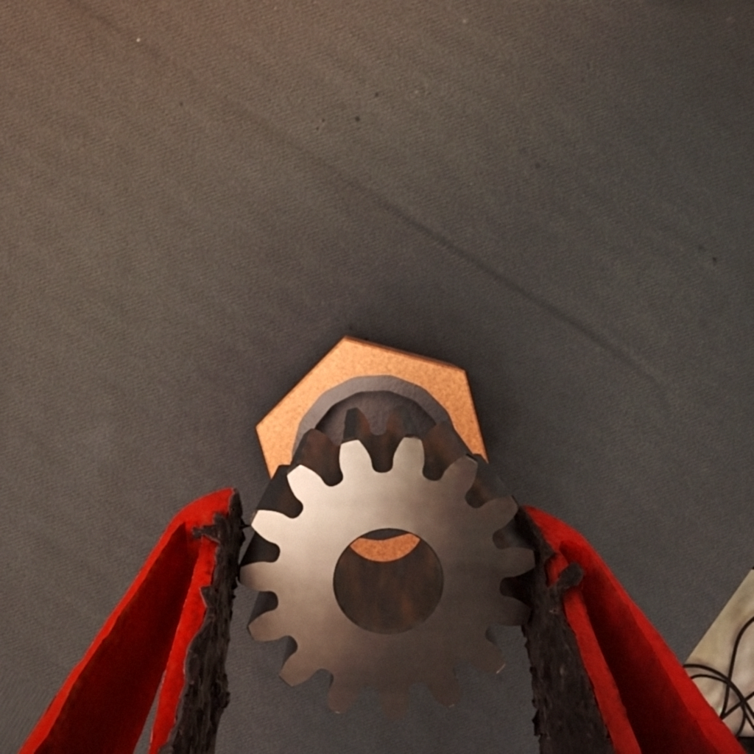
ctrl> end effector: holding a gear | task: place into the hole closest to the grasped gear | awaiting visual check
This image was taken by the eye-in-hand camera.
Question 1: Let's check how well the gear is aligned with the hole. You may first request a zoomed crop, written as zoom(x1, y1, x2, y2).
zoom(190, 260, 610, 680)
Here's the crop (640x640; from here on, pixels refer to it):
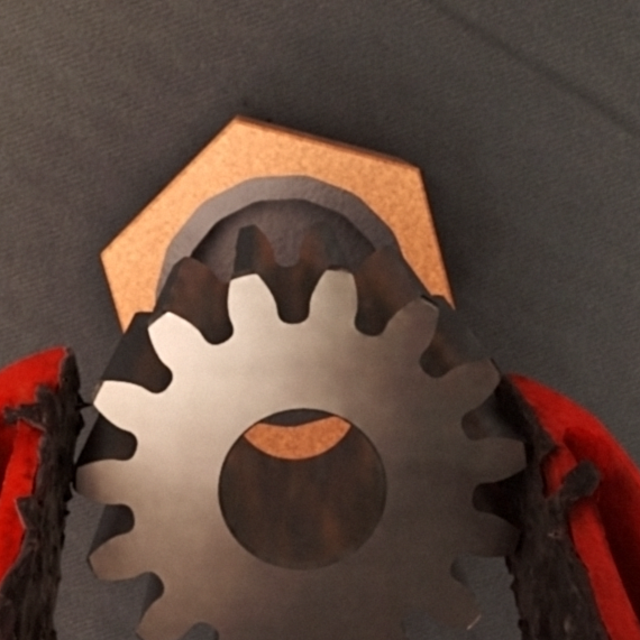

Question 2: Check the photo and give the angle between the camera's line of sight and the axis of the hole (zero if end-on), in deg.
13.1

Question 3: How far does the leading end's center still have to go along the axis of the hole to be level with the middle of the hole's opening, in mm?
Hard to tell when looking along the axis: about 80 to 102 mm. A side view would help.

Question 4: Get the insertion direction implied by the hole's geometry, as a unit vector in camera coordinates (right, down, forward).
[-0.03, -0.10, 0.99]

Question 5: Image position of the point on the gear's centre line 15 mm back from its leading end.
[298, 445]

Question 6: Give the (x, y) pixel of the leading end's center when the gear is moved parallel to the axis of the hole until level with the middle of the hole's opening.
[278, 257]

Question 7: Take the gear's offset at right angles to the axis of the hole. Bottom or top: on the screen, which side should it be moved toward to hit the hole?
bottom

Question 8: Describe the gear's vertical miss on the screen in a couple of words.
Too far up

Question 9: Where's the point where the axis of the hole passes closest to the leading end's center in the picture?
[305, 475]

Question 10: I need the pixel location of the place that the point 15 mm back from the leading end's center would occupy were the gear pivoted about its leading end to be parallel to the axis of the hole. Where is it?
[299, 443]

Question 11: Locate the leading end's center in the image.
[294, 396]

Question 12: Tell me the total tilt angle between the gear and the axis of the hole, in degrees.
0.9
